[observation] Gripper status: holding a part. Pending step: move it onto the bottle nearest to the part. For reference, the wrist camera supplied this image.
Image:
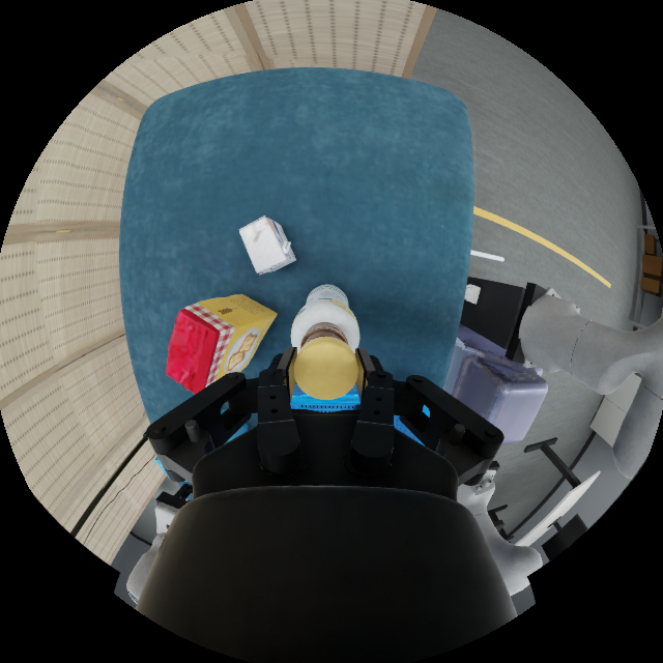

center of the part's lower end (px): x=326, y=364
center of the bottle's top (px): x=324, y=357
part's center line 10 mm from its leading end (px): x=325, y=371
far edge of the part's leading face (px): x=325, y=390
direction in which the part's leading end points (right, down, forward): [0.00, -0.30, 0.96]
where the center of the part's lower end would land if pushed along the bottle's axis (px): x=326, y=353
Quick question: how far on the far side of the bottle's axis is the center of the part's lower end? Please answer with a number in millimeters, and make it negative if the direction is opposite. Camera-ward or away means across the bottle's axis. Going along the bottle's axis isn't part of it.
-3.1
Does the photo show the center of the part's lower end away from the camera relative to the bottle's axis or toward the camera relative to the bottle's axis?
toward
